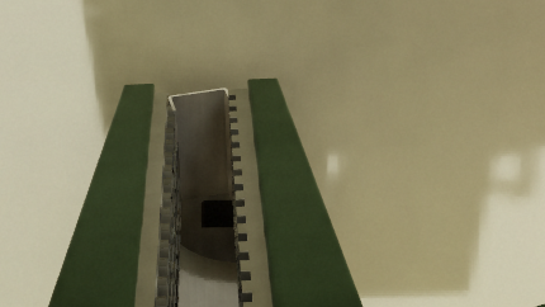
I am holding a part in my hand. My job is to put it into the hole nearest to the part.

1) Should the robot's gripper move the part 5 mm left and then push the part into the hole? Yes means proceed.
No. That move goes the wrong way. Swing the part's rear end 2 degrees right and 4 degrees towards the camera, pivoting on its leading end. Turn it 12 degrees clockwise, as seen from its rear end. Shift the part 5 mm right. Then slide it straight in.
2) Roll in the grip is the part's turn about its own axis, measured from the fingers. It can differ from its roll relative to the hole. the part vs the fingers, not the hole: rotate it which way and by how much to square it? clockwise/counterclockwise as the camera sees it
clockwise, 11°
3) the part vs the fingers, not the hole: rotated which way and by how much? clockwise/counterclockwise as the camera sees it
counterclockwise, 11°
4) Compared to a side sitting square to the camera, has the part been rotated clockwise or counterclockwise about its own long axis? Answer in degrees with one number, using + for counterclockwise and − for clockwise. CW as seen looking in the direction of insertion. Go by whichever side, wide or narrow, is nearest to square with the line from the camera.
10
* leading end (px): [205, 203]
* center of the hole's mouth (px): [236, 213]
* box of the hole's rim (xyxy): [201, 199, 273, 227]
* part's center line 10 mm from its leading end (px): [203, 151]
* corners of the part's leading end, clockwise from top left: [174, 200], [230, 191], [237, 206], [180, 216]
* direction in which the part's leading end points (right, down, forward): [0.03, 0.87, 0.50]
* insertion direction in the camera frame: [-0.01, 0.83, 0.56]
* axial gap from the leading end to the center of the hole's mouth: 2 mm
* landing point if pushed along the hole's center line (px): [205, 211]
